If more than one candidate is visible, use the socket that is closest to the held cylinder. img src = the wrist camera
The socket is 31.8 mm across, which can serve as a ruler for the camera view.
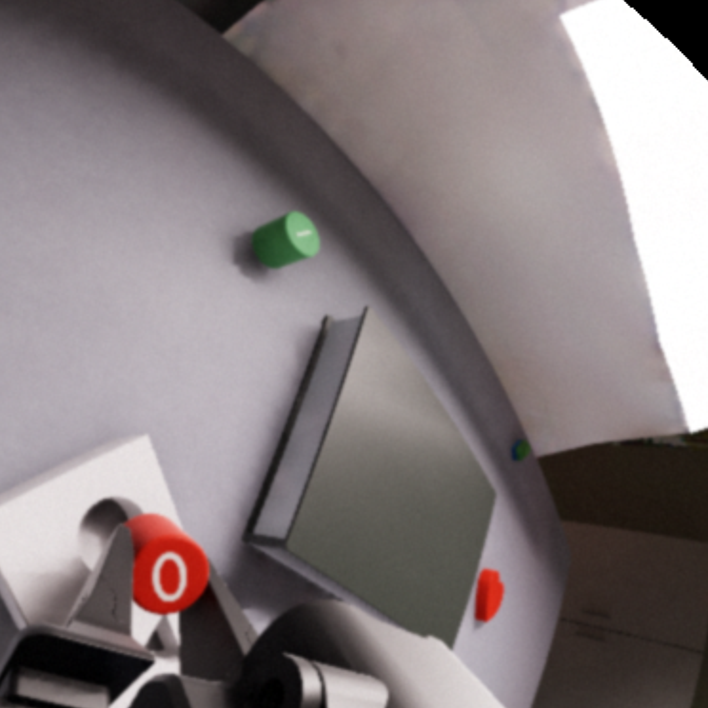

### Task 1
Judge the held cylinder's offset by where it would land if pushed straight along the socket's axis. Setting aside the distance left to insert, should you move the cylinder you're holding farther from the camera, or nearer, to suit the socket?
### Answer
Nearer

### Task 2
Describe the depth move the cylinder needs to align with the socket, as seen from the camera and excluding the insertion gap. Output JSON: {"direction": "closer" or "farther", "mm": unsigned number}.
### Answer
{"direction": "closer", "mm": 7.2}

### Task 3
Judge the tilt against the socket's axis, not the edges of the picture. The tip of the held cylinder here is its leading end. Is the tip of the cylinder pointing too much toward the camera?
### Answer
No

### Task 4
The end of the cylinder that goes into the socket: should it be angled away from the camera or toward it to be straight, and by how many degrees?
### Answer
Toward the camera, 11°

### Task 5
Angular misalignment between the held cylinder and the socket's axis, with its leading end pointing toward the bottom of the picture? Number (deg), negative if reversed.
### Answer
-15

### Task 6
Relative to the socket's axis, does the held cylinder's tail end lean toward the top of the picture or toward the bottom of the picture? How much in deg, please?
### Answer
15° down

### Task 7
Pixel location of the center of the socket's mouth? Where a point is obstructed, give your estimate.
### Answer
x=114, y=537

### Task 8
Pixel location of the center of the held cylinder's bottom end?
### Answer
x=147, y=548

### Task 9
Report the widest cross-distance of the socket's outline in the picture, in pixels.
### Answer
81

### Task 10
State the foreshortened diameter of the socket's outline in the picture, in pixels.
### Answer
71

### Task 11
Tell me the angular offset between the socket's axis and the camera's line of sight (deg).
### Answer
27

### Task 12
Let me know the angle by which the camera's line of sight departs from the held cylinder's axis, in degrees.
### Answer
25

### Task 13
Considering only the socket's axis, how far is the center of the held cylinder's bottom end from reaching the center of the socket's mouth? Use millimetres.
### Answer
13.8 mm

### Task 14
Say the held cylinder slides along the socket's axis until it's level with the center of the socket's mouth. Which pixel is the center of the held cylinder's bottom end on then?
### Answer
x=129, y=544
